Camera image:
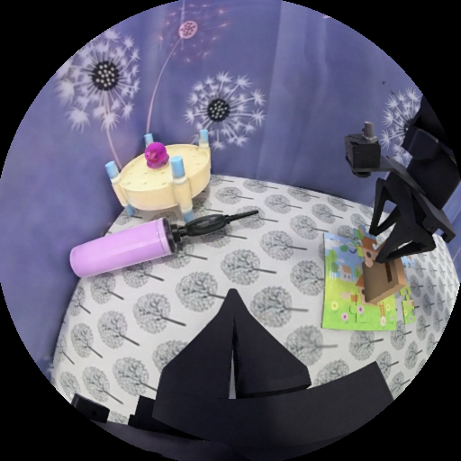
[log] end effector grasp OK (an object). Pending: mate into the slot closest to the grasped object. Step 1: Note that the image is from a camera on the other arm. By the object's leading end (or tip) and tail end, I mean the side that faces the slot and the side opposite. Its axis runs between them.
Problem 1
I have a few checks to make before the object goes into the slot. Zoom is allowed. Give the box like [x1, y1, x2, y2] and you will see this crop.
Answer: [330, 180, 440, 290]
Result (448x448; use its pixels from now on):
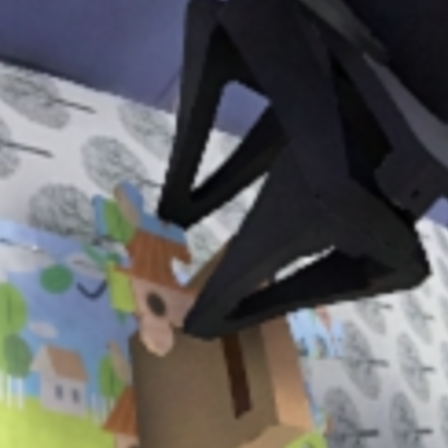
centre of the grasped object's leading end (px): [194, 277]
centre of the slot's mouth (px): [231, 345]
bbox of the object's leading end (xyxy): [179, 226, 208, 334]
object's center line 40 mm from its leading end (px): [108, 247]
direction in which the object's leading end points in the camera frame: [0.95, 0.26, -0.18]
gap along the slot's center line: 10.4 mm
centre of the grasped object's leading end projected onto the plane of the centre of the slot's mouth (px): [214, 284]
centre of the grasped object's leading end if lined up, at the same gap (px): [211, 339]
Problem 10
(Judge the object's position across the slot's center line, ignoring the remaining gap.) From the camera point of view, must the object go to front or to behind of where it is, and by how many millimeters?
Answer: To front, 17.6 mm
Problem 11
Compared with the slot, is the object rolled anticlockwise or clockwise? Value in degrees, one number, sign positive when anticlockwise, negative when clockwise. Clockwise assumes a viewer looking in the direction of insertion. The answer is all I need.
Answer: -1
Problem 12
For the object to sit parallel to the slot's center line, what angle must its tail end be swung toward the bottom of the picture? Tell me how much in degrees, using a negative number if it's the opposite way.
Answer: 1
